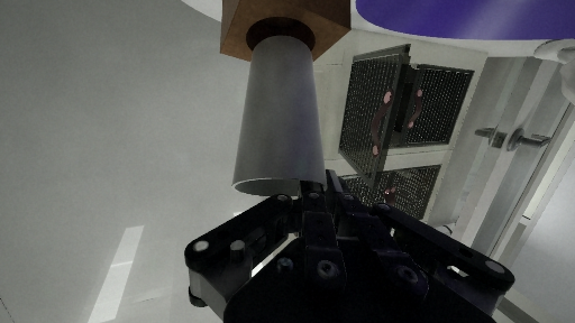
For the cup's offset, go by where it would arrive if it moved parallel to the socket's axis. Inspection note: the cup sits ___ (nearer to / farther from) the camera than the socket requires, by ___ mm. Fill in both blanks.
Farther from, 7 mm

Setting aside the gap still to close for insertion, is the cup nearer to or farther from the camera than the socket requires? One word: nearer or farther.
farther

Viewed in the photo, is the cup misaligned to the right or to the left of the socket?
Right

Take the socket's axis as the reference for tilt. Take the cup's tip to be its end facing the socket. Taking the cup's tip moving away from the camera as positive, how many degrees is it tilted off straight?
12°

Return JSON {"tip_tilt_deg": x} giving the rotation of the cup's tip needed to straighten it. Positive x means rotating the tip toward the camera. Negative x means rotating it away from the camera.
{"tip_tilt_deg": 12}
